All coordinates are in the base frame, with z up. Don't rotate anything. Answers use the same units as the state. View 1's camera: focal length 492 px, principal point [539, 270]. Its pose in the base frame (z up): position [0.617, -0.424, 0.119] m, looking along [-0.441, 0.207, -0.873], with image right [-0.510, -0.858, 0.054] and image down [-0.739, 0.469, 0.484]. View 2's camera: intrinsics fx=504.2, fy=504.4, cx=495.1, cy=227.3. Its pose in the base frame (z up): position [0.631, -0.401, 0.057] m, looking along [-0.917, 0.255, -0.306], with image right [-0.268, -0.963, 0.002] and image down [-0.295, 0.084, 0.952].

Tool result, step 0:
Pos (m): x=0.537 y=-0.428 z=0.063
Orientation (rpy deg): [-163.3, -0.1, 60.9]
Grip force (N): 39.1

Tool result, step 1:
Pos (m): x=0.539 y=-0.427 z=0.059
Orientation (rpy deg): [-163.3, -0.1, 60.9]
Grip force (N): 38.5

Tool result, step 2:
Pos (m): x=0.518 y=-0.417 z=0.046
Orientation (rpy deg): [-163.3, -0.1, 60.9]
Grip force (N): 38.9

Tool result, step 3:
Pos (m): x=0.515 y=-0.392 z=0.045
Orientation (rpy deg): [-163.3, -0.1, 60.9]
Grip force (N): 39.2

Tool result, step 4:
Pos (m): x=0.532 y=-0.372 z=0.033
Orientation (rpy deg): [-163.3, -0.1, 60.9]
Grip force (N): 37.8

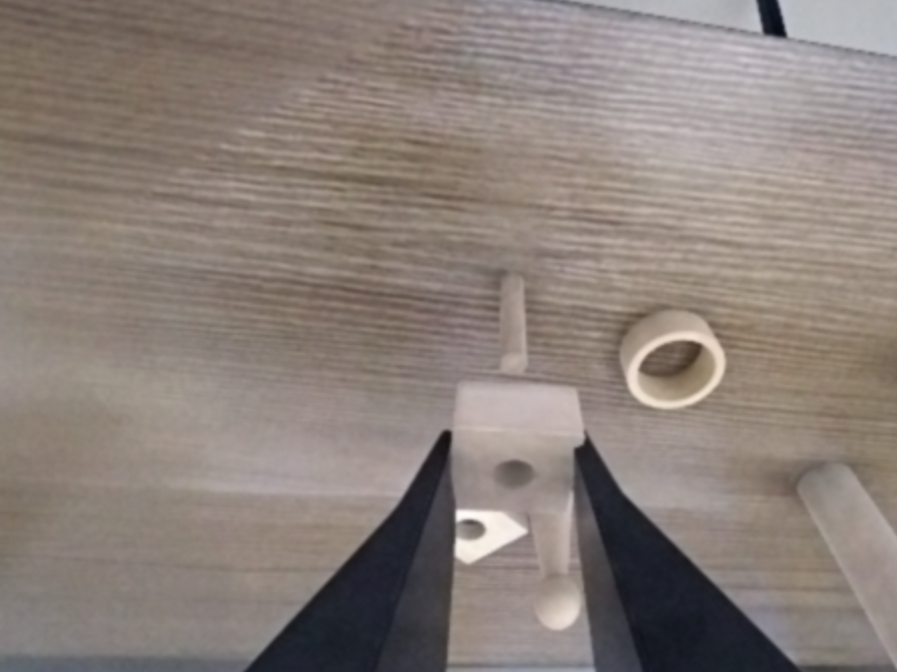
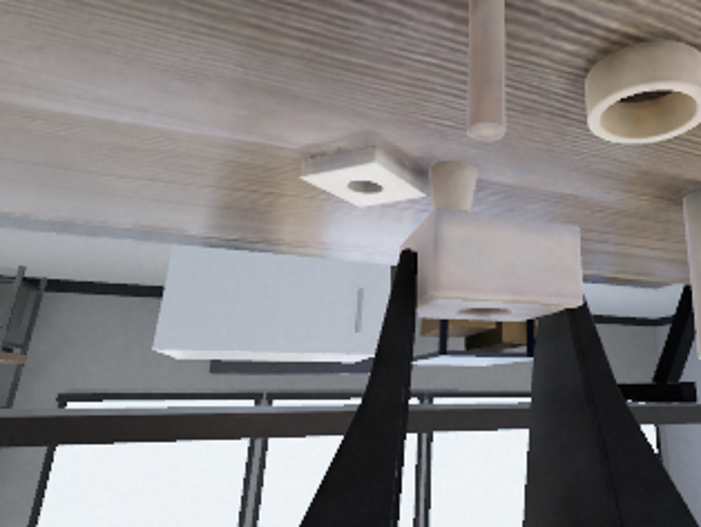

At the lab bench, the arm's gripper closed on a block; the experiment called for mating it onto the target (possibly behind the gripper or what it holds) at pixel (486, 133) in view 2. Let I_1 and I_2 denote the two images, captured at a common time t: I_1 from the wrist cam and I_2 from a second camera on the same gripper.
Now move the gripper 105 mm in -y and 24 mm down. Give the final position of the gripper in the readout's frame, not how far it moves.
x=0.532 y=-0.477 z=0.009
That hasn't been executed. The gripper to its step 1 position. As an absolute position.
x=0.539 y=-0.427 z=0.059
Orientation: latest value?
[-163.3, -0.1, 60.9]
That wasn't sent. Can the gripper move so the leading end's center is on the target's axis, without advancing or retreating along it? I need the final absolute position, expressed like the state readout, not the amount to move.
x=0.532 y=-0.372 z=0.033
